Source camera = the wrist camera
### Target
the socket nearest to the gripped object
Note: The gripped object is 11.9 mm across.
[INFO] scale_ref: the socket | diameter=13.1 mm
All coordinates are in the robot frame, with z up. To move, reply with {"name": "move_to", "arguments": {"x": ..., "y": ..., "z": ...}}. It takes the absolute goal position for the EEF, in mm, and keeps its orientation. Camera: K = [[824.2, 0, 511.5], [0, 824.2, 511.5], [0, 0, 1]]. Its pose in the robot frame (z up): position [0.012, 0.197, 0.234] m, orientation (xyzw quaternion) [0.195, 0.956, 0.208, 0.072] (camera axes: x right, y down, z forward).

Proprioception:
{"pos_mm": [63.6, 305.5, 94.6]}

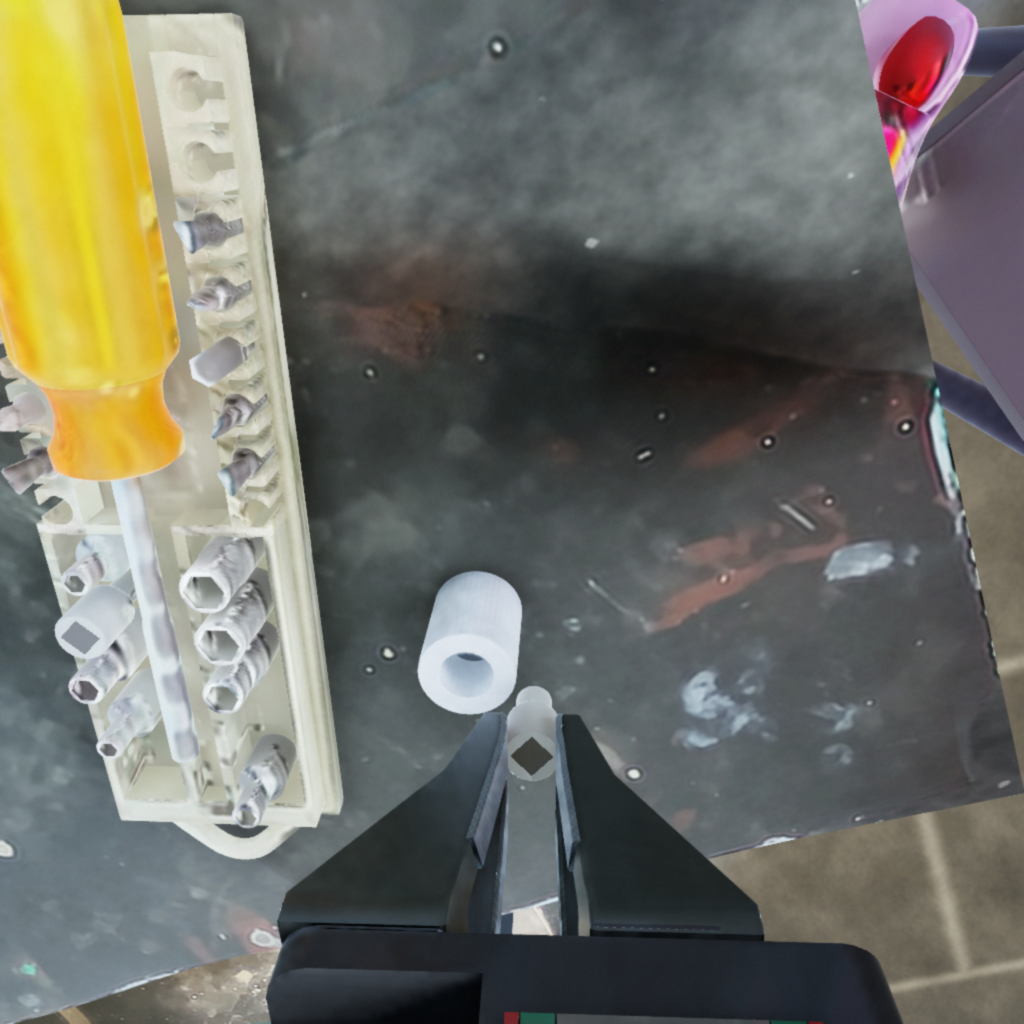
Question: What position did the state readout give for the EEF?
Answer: [63.6, 305.5, 94.6]

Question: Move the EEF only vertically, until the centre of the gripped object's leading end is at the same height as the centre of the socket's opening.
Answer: {"name": "move_to", "arguments": {"x": 63.6, "y": 305.5, "z": 90.9}}

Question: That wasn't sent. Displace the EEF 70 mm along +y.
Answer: {"name": "move_to", "arguments": {"x": 63.6, "y": 375.5, "z": 94.6}}
